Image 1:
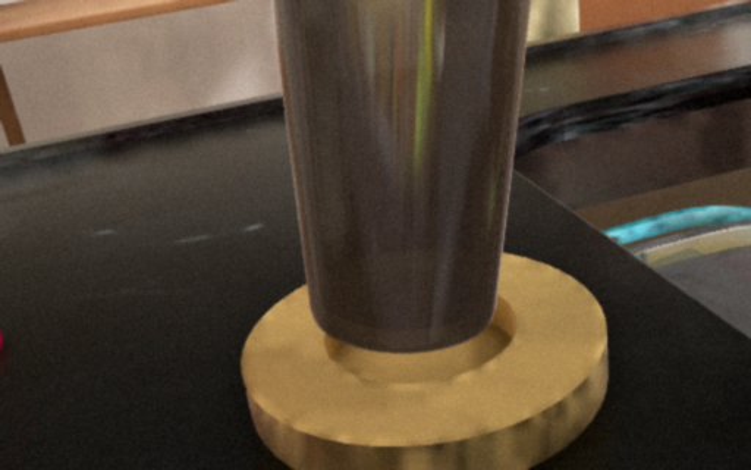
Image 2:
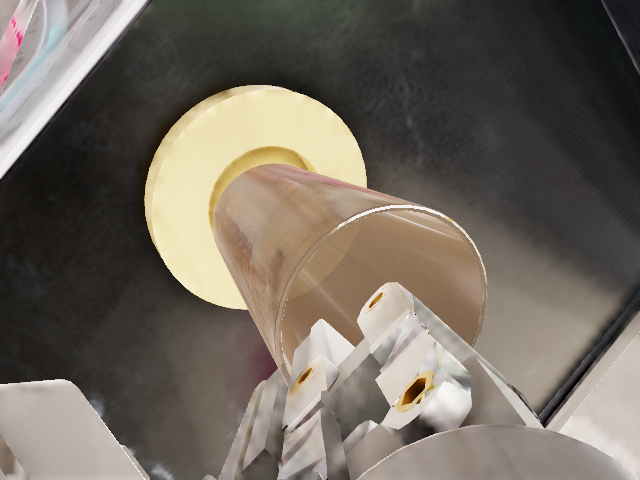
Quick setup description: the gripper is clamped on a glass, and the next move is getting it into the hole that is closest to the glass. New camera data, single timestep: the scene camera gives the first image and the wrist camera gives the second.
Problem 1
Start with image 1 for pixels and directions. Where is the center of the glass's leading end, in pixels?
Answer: (402,309)
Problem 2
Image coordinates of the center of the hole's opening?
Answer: (419,326)
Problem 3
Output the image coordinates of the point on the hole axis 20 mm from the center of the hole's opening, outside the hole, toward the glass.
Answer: (410,262)
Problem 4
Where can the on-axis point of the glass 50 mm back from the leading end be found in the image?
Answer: (401,136)
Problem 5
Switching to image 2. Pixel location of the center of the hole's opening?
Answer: (268,206)
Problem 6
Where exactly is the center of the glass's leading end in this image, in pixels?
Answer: (270,221)
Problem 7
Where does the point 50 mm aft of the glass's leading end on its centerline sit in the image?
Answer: (310,254)
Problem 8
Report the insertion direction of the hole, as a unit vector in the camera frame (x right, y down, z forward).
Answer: [-0.44, -0.35, 0.83]
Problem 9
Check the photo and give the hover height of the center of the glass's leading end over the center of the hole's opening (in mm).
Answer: 4.1 mm
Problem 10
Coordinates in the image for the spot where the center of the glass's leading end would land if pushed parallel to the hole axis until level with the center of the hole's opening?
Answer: (266,218)
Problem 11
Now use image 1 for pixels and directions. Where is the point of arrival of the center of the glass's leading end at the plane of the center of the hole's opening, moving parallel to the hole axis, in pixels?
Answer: (404,322)
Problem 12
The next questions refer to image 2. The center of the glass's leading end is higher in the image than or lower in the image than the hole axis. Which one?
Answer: lower
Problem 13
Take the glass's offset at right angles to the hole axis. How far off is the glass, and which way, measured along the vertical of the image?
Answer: 5.3 mm toward the bottom
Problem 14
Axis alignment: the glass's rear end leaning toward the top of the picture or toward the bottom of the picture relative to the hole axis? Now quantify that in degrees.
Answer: up, 5°
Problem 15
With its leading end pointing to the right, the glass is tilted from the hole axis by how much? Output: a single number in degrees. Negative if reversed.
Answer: +5
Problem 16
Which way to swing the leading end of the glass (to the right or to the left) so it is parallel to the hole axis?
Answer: left
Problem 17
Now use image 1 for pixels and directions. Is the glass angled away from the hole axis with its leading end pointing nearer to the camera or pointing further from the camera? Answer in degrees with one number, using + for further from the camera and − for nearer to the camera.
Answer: -1
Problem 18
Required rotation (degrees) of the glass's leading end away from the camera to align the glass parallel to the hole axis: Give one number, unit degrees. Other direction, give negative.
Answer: +1
